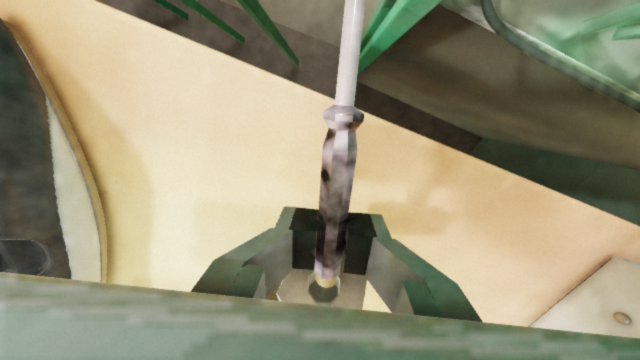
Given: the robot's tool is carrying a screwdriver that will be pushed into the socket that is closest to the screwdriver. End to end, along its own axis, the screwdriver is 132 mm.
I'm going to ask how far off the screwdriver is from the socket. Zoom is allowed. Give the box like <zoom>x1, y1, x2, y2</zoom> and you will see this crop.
<zoom>270, 190, 410, 330</zoom>
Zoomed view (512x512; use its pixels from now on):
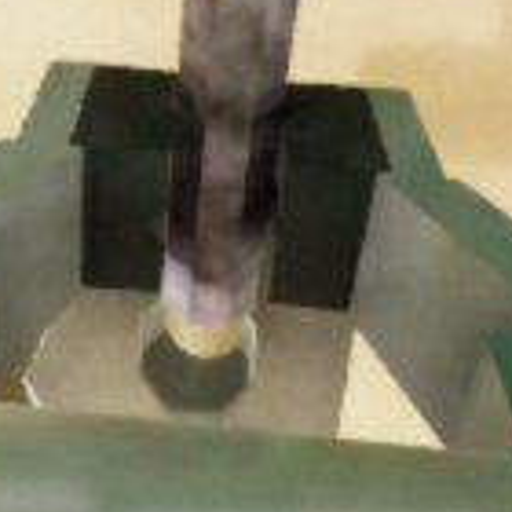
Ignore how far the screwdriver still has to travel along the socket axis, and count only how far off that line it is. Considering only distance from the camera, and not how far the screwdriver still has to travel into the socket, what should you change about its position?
Move it closer to the camera
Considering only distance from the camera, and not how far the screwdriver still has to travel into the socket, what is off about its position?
It is too far from the camera
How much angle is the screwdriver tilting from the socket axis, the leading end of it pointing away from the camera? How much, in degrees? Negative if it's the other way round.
-20
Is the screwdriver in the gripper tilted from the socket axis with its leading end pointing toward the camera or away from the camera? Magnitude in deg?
toward, 20°
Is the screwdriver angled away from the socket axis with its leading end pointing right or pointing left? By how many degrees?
left, 1°
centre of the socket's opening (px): (196, 345)
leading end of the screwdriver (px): (205, 324)
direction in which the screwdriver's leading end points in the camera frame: [-0.06, 0.91, 0.41]
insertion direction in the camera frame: [-0.01, 0.72, 0.69]
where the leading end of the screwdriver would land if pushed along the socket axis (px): (204, 330)
